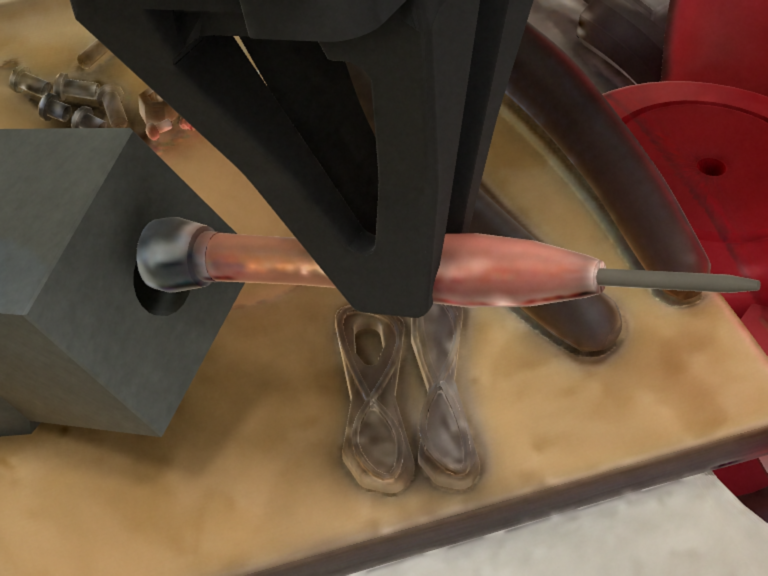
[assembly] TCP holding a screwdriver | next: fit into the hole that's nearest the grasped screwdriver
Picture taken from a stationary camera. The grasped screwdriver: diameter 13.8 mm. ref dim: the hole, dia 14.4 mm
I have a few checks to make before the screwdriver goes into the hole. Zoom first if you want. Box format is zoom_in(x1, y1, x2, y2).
zoom_in(40, 0, 410, 370)
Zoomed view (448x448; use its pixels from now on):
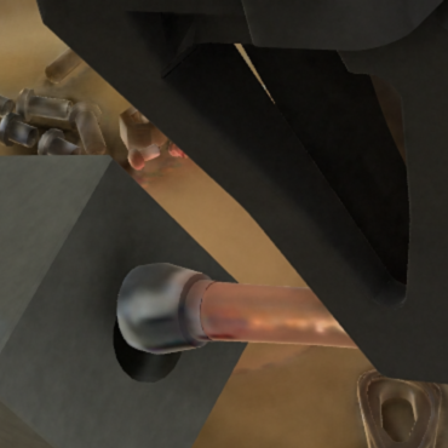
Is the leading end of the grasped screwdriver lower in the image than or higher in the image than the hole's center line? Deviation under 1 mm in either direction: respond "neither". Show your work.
Leading end at (131, 306), hole at (149, 336)
Gap along the axis ≈ 3.7 mm
Pushed straight in, it lands at (116, 306)
Its miss has a component of 28.5 px up in the image
Scale that way ≈ 6.5 px/mm
Offset = 28.5 / 6.5 = 4.4 mm
=> higher
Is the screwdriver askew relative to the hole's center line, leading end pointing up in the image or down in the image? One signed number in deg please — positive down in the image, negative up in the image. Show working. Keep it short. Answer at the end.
Leading end at (131, 306)
30 mm back along its center line: (298, 315)
If it were straight, that would be at (266, 313)
The difference has a component of 0.7 px down in the image
At about 6.84 px/mm, that's 0.7 / 6.84 = 0.1 mm
Its rear end leans asin(0.1 / 30) = 0° that way
=> 0
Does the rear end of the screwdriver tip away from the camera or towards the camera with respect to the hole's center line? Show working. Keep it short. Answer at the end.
If it were straight, the screwdriver would be seen about 41° from end-on
It's seen about 55° from end-on
Its rear end leans 55 - 41 = 14° away from the camera, so its leading end points towards the camera
=> away
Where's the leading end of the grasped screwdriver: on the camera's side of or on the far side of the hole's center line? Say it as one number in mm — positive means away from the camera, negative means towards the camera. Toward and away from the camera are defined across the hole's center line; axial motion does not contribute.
-6.9
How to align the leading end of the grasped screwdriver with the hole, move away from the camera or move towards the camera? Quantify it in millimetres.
away, 6.9 mm
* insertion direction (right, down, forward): [-0.72, -0.04, 0.69]
